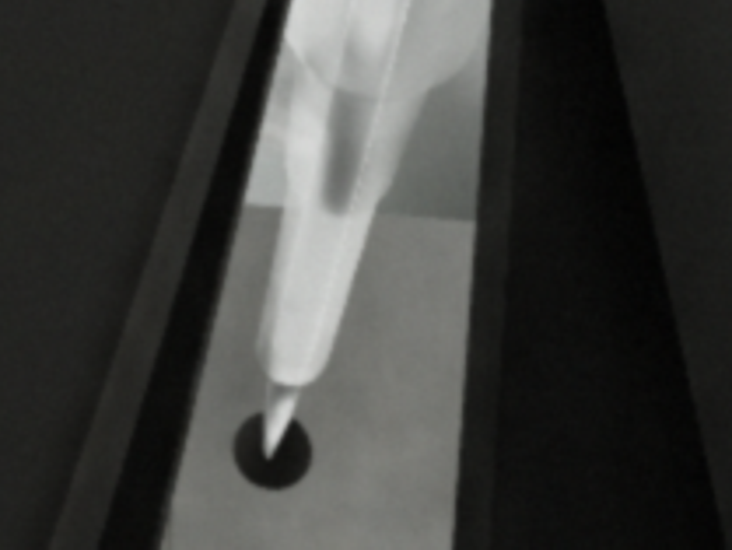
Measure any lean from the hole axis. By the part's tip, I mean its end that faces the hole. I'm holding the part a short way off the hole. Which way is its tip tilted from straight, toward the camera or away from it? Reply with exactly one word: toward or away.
away

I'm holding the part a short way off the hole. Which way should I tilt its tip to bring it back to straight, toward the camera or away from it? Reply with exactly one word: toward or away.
toward

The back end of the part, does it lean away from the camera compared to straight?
No
